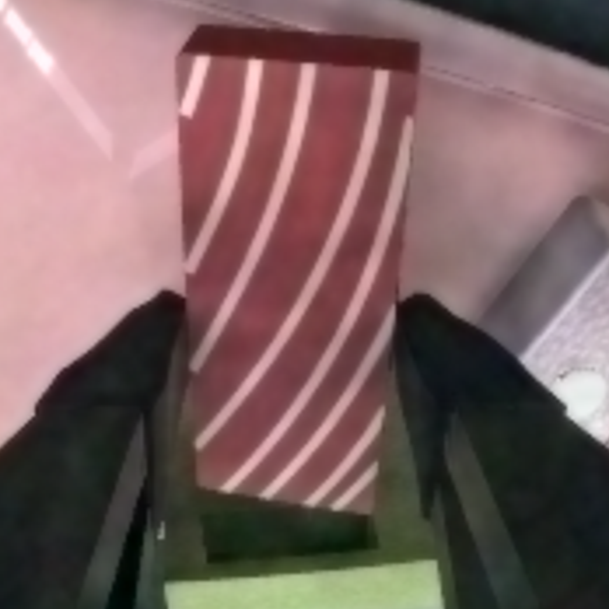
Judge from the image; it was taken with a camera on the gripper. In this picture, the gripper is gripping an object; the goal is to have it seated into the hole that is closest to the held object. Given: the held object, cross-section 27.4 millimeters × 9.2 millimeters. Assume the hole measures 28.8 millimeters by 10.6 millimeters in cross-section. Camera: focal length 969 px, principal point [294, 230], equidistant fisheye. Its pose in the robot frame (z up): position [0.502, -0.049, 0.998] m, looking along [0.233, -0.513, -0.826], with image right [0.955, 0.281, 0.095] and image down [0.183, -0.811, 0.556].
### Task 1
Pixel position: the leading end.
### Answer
[288, 481]
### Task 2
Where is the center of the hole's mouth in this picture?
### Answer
[288, 531]
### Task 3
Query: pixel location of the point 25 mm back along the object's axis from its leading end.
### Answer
[292, 363]
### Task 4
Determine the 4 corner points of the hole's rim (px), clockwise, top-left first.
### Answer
[200, 513], [369, 500], [380, 548], [203, 563]
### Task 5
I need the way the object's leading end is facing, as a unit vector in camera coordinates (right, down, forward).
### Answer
[-0.02, 0.83, 0.56]
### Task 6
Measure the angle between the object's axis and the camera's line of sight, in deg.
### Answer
41.4
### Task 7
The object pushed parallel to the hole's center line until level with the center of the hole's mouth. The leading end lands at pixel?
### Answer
[289, 528]
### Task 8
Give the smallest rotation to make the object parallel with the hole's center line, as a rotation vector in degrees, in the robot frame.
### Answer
[0, 0, 1]
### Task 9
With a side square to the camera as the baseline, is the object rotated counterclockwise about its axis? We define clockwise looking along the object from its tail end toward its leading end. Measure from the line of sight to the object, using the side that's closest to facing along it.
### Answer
no
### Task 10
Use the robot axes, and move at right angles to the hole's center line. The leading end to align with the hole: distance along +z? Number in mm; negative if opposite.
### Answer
0.8
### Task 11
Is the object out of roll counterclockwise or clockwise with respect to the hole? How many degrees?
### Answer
16.1 degrees clockwise
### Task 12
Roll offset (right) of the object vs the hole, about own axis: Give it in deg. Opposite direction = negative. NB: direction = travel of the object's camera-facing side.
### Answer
-16.1
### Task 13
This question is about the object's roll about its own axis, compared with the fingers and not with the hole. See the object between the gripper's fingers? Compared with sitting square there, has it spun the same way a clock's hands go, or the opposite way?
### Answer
It has spun the same way as a clock's hands, by 10.7°.
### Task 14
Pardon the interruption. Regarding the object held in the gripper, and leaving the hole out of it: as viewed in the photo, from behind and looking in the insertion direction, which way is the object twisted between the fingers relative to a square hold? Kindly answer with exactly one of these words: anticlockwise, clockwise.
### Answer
clockwise
